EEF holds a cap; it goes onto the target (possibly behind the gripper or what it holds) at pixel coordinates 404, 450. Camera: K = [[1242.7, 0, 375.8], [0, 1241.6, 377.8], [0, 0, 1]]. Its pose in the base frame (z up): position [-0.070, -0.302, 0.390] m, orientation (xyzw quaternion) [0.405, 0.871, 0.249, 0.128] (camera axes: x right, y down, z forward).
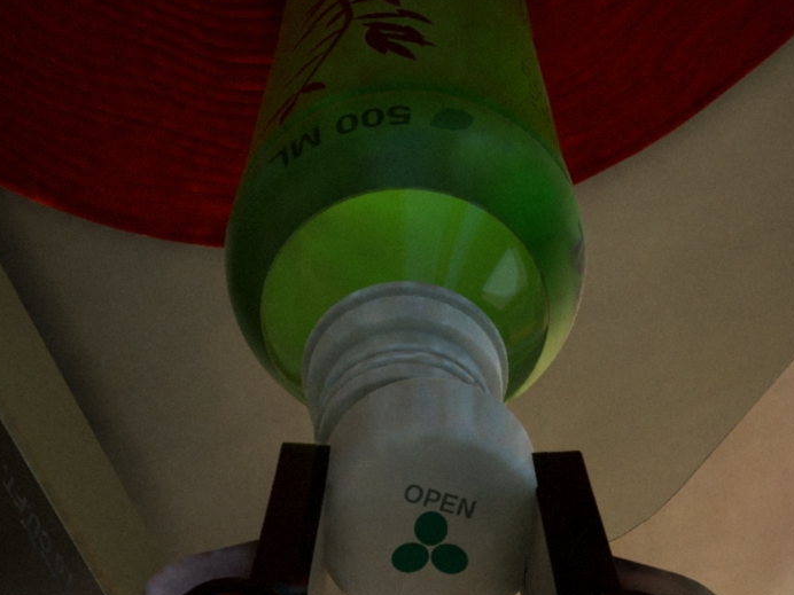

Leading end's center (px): x=428, y=472
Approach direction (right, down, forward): [0.02, -0.54, 0.84]
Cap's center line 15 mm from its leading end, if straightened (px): x=430, y=542
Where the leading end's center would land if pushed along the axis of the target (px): x=428, y=450

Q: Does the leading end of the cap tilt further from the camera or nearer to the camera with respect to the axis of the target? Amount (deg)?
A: Further, 10°

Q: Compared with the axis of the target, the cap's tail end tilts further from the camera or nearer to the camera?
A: Nearer

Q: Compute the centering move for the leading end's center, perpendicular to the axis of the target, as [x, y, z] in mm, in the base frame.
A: [2.2, -2.6, 0.0]

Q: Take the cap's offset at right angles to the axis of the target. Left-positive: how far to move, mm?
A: 3.4 mm

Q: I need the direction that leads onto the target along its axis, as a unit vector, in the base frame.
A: [0.00, 0.00, -1.00]

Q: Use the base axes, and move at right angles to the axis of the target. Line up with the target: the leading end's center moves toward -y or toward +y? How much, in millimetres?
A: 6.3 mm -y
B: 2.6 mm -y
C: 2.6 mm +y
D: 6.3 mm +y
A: B

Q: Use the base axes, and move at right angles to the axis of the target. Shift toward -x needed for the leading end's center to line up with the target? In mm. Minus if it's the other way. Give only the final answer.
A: -2.2
